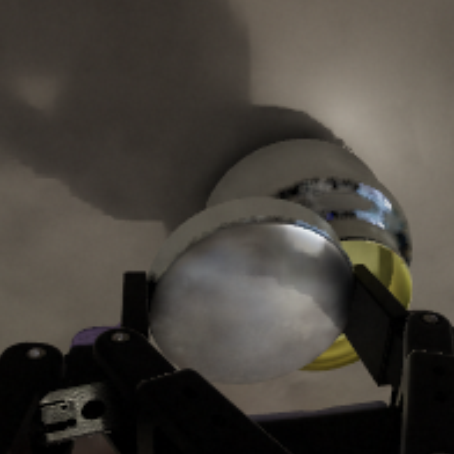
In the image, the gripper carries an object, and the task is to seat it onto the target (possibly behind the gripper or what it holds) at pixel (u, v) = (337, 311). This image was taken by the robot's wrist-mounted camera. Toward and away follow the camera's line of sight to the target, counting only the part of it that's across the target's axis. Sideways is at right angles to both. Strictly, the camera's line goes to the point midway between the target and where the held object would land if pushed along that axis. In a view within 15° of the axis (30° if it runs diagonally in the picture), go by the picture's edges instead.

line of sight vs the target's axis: 43°
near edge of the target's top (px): (313, 246)
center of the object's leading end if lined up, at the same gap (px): (338, 313)
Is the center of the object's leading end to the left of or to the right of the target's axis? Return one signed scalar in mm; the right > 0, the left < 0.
-23.7
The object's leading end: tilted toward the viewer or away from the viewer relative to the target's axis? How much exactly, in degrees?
1° toward
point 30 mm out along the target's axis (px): (367, 370)
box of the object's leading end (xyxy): [146, 196, 344, 359]
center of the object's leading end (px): (248, 286)
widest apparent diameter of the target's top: 168 px
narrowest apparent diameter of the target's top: 122 px
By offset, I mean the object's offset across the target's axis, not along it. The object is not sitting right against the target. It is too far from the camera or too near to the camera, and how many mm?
Too near to the camera, by 26.2 mm.
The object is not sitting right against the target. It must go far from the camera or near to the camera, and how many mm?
Far from the camera, by 26.2 mm.
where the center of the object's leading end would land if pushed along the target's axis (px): (247, 284)
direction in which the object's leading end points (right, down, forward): [-0.05, -0.48, 0.88]
